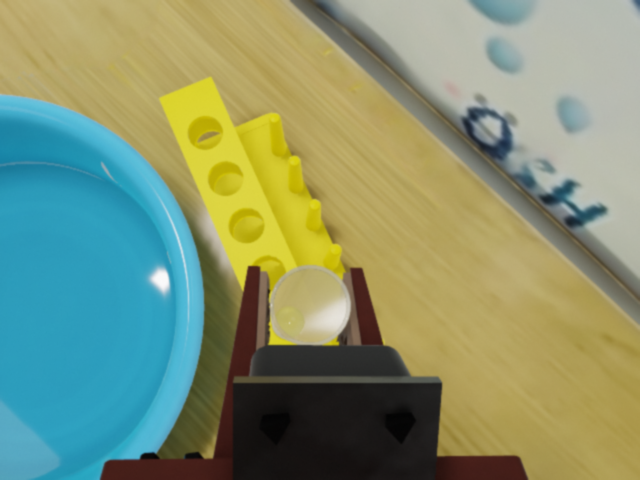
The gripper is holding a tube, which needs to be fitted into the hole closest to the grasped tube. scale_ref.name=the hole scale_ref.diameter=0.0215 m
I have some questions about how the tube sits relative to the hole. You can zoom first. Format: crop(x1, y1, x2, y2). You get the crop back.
crop(240, 280, 340, 380)
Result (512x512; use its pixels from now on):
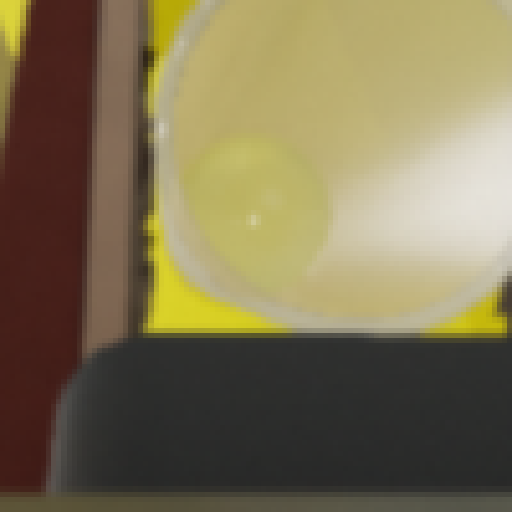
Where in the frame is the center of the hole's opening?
[253, 218]
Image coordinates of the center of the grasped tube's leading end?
[249, 217]
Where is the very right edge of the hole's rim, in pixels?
[348, 218]
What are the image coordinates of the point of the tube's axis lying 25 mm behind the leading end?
[255, 212]
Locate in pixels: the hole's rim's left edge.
[157, 218]
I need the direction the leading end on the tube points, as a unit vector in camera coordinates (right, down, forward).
[-0.08, 0.16, 0.98]
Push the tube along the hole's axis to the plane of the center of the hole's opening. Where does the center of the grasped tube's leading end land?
[250, 218]
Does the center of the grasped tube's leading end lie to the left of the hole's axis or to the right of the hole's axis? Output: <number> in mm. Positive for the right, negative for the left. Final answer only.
0
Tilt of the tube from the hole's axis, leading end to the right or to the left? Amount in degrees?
3 deg left
